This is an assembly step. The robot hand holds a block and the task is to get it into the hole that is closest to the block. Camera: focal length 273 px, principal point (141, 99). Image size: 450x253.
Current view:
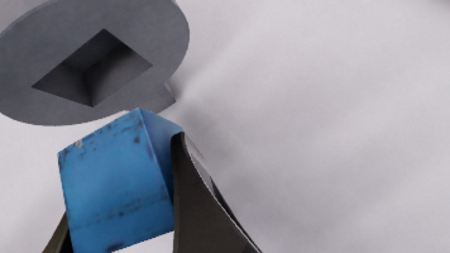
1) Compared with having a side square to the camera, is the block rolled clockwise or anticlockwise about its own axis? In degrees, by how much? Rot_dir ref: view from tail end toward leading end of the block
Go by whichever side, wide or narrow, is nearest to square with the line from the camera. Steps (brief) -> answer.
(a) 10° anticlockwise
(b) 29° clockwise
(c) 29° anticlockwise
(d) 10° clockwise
Across its leading end, its midline runs from (88, 156) to (163, 117)
Square to the camera, that would run from (77, 152) to (168, 124)
So it's rolled about 29° anticlockwise
=> c

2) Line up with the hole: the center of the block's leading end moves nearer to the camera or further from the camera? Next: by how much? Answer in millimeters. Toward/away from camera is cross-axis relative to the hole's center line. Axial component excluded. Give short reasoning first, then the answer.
Leading end at (124, 137), hole at (97, 75)
Gap along the axis ≈ 40.0 mm
Pushed straight in, it lands at (101, 78)
Its miss has a component of 4.3 px further from the camera
Scale that way ≈ 0.95 px/mm
Offset = 4.3 / 0.95 = 4.5 mm
=> 4.5 mm nearer

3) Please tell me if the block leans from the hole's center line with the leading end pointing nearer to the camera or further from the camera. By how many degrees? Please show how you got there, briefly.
If it were straight, the block would be seen about 70° from end-on
It's seen about 70° from end-on
Its tail end leans 70 - 70 = 0°
=> 0°

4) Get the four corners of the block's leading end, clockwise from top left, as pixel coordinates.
(55, 152), (138, 105), (182, 125), (114, 159)

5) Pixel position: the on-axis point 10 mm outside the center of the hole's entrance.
(102, 89)

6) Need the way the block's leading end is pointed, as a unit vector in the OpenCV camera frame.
[-0.30, -0.85, 0.44]

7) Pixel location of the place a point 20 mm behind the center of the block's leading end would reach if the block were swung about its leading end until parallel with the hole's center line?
(137, 173)

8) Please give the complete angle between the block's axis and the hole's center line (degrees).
4
